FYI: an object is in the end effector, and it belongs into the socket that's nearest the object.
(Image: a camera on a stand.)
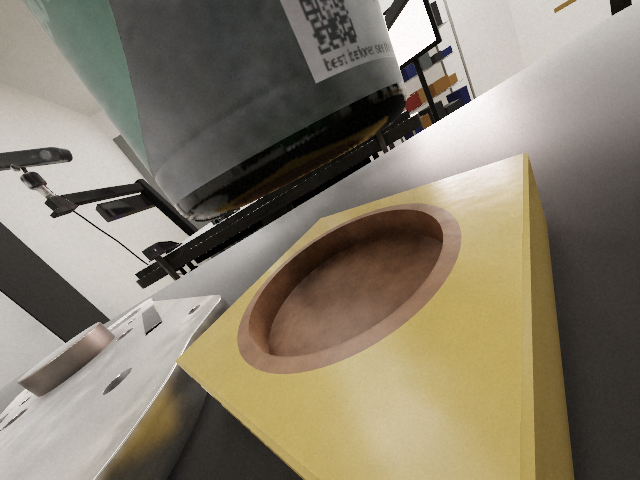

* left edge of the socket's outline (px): (249, 317)
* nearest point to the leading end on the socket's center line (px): (281, 180)
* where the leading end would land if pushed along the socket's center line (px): (350, 257)
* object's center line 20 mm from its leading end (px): (260, 97)

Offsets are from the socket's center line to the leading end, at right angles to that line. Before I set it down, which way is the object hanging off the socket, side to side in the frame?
Right

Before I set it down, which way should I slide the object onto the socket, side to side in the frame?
Left
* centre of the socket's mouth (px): (334, 265)

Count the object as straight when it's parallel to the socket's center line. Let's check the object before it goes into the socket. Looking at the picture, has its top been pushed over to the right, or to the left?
Right
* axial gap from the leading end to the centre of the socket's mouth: 31.8 mm
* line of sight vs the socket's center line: 65 deg
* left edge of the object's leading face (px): (204, 220)
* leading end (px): (298, 170)
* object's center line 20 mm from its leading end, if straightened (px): (256, 100)

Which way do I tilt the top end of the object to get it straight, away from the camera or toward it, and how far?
Away from the camera, 2 degrees

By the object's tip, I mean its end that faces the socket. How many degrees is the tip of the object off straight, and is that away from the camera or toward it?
2°, away from the camera
